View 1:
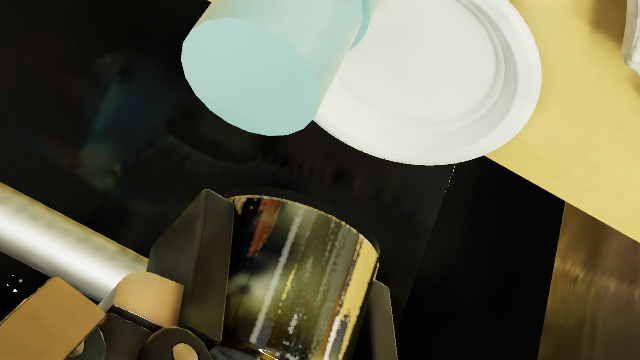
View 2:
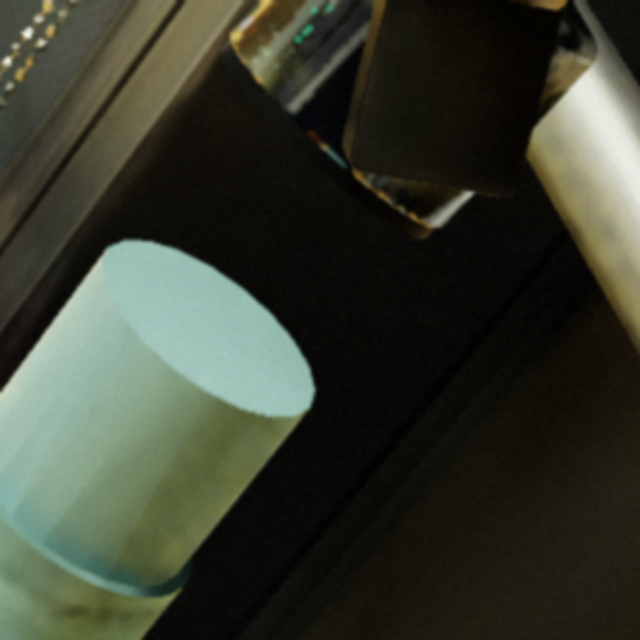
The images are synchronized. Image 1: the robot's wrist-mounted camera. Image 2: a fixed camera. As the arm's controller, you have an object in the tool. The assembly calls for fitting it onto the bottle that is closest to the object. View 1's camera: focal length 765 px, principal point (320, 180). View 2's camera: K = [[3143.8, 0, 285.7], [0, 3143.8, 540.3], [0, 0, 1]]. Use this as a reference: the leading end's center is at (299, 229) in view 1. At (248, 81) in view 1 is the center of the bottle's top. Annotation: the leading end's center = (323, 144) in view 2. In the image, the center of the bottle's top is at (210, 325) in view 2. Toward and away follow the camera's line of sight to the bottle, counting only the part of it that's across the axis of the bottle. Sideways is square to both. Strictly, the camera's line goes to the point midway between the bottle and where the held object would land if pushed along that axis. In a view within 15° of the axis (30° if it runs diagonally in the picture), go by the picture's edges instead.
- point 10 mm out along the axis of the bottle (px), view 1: (230, 112)
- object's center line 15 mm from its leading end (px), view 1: (277, 291)
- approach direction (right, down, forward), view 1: [0.33, -0.72, 0.61]
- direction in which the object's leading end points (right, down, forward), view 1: [0.30, -0.83, 0.47]
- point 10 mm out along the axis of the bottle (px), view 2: (256, 267)
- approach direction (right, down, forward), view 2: [-0.57, 0.70, 0.43]
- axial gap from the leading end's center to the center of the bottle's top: 17.8 mm
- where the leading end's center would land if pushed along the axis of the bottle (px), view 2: (246, 244)
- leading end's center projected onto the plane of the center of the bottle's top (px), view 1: (326, 171)
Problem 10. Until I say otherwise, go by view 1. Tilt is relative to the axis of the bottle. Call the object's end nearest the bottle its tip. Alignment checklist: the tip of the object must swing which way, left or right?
right
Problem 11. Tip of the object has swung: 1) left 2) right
1
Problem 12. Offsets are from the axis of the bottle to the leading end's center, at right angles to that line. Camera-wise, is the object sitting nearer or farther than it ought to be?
farther
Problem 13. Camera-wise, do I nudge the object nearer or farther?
nearer
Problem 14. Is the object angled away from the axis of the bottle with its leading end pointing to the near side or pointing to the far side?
near side
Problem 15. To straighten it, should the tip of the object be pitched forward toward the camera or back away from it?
The tip should be pitched back away from the camera.
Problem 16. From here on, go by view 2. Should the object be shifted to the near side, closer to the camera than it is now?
Yes
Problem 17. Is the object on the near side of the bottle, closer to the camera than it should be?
No
